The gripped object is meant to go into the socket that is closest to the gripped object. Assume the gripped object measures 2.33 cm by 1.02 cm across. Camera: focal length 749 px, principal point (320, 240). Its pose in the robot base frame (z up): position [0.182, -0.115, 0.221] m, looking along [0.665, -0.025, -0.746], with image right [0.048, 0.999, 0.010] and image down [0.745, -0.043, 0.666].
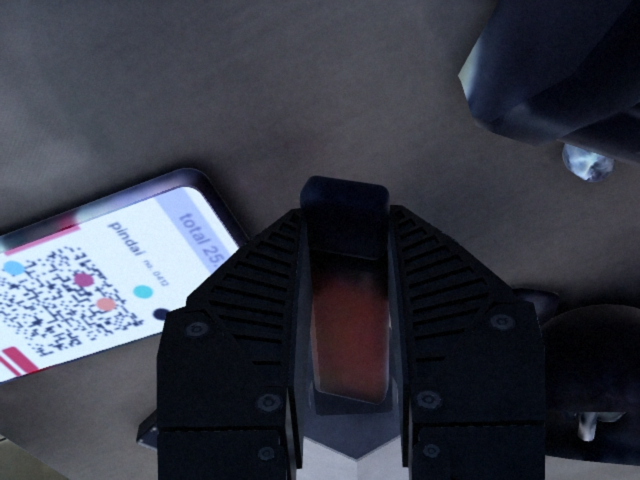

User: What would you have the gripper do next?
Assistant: Roll the gripped object 18° counterclockwise, as seen from its tail end. Then guide it straight in.

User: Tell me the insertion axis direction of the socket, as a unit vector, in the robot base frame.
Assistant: [1.00, 0.02, 0.00]

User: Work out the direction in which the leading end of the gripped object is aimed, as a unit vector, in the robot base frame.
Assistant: [1.00, 0.00, 0.01]

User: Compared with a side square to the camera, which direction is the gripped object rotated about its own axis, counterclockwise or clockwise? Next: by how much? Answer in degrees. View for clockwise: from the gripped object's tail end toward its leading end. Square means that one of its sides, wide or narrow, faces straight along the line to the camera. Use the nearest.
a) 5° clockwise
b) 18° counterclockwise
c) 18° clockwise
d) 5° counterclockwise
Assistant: c

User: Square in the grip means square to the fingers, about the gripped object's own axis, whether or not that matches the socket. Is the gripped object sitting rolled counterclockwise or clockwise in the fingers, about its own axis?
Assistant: clockwise
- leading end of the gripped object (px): (351, 389)
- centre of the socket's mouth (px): (353, 393)
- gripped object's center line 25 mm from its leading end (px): (349, 337)
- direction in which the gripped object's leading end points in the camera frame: [0.05, 0.75, 0.66]
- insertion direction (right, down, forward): [0.07, 0.74, 0.66]
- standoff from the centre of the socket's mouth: 1.9 mm
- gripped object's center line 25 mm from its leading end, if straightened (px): (348, 338)
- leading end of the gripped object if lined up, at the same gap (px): (352, 390)
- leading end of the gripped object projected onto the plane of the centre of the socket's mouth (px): (351, 393)
